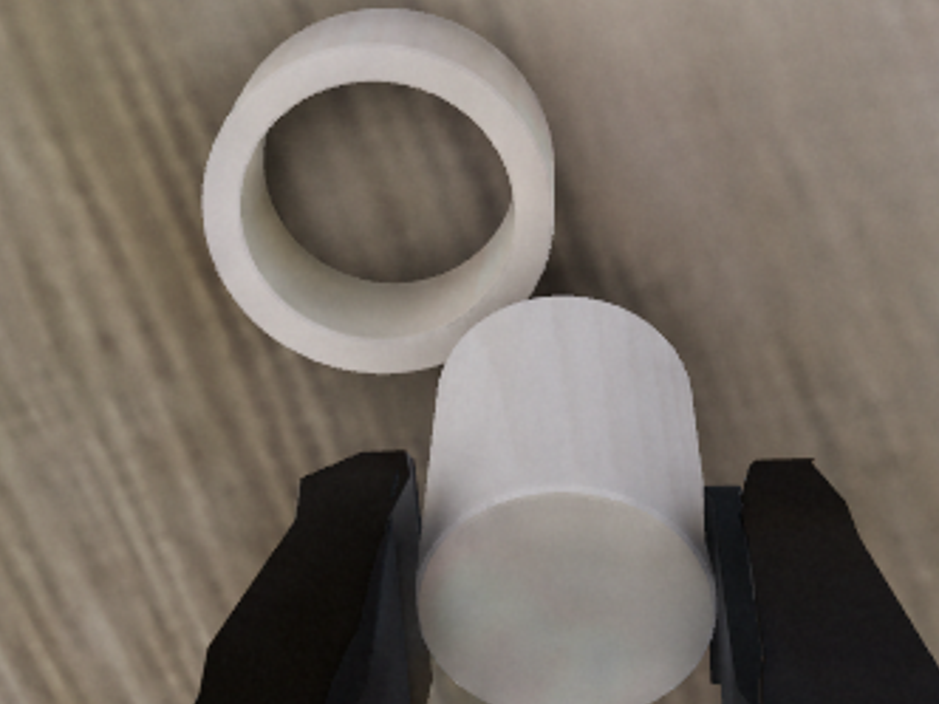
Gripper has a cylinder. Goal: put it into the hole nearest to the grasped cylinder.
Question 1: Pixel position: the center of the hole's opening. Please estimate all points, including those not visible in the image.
(376, 214)
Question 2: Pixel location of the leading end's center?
(564, 403)
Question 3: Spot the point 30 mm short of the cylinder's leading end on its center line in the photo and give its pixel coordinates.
(565, 610)
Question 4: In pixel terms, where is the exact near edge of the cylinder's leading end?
(579, 295)
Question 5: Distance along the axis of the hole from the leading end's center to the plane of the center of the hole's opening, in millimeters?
5.9 mm
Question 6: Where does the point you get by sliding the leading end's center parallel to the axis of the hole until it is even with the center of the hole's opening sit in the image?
(563, 376)
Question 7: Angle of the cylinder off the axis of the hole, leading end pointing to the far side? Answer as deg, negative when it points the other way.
-8
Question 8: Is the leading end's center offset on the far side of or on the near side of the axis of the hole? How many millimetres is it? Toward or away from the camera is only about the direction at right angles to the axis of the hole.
far side, 17.6 mm
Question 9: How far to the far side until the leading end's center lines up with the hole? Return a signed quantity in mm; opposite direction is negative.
-17.6
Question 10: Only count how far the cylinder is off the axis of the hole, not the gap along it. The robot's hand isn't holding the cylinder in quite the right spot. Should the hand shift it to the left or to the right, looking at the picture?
It should shift it to the left.
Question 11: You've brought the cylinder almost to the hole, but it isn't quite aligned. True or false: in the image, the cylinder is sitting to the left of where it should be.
False
